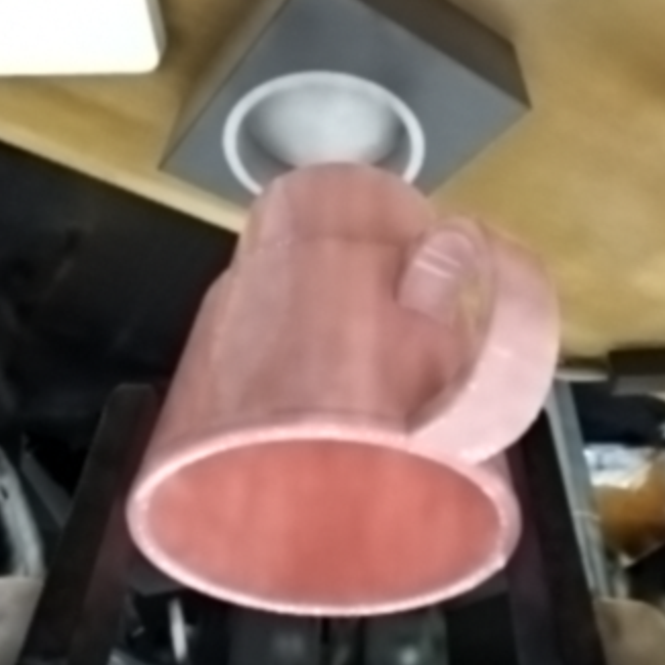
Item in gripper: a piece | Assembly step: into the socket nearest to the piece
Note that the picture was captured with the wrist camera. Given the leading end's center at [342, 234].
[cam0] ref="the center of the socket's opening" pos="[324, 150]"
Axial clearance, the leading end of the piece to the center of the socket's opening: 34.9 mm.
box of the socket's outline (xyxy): [235, 81, 411, 208]
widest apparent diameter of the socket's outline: 177 px
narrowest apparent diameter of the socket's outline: 126 px
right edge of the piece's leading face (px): [437, 240]
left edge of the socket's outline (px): [235, 145]
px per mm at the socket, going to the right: 3.4
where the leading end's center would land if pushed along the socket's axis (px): [347, 135]
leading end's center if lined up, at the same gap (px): [315, 249]
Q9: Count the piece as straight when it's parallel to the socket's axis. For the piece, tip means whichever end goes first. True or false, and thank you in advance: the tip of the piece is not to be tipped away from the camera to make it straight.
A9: True
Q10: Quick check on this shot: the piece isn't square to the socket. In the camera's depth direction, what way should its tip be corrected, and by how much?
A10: Toward the camera, 6.4°
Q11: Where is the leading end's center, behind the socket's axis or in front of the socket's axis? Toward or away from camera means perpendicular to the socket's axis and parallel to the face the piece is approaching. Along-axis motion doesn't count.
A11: in front
